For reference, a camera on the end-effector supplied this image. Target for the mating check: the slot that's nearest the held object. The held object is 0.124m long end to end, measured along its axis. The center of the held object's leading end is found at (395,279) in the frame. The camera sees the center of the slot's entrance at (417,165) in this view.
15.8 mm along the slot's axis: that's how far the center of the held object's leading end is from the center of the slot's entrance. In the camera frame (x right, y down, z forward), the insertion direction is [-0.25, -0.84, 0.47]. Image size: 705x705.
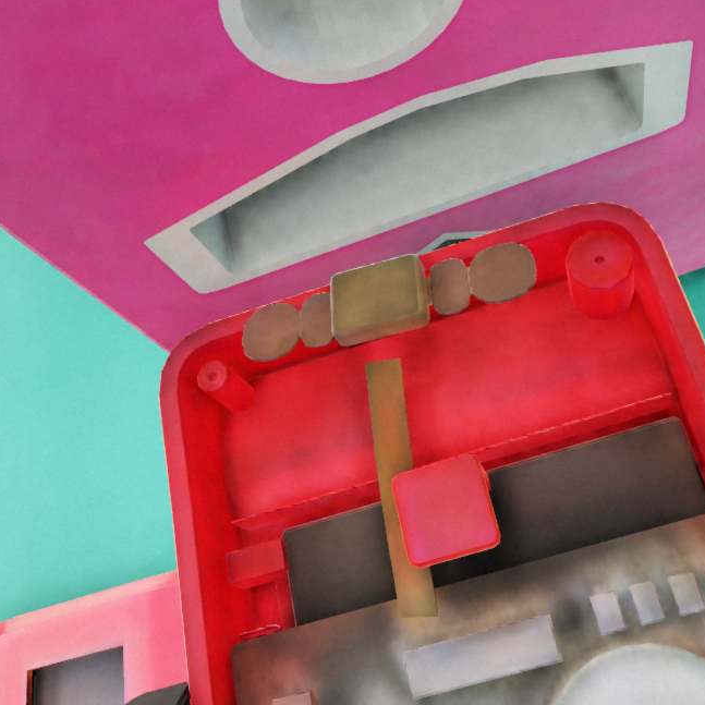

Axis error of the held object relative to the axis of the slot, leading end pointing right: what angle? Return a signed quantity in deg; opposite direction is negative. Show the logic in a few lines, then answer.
Leading end at (395,279)
30 mm back along its center line: (455,514)
If it were straight, that would be at (463,511)
The difference has a component of 8.6 px left
At about 9.15 px/mm, that's 8.6 / 9.15 = 0.9 mm
Its back end leans asin(0.9 / 30) = 2° that way, so its leading end points right
Final answer: 2

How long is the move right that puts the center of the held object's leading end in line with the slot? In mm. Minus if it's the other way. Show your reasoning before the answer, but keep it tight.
Leading end at (395,279), slot at (417,165)
Gap along the axis ≈ 15.8 mm
Pushed straight in, it lands at (366,180)
Its miss has a component of 53.4 px left
Scale that way ≈ 7.45 px/mm
Offset = 53.4 / 7.45 = 7.2 mm
Final answer: 7.2

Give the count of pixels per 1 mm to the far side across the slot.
4.4

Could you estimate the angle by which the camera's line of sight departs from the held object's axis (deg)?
62°

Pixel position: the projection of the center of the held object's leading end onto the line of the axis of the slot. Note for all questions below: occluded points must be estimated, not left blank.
(449,263)
